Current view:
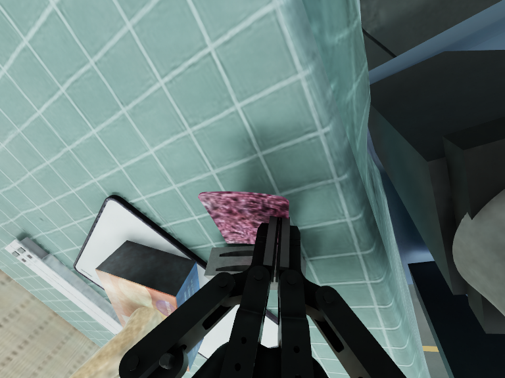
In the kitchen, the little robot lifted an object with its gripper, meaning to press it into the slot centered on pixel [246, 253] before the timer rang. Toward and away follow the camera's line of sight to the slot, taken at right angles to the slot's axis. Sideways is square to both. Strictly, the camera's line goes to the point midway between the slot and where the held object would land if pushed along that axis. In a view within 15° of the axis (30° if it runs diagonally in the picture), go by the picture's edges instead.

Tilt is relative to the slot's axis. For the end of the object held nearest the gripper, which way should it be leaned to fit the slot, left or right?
left

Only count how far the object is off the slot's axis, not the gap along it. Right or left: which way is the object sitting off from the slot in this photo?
right

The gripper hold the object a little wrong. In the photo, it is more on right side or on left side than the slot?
Right side

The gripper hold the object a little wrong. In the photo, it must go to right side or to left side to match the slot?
Left side

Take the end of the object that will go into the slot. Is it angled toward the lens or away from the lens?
Away from the lens

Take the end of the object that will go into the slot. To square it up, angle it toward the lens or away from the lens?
Toward the lens
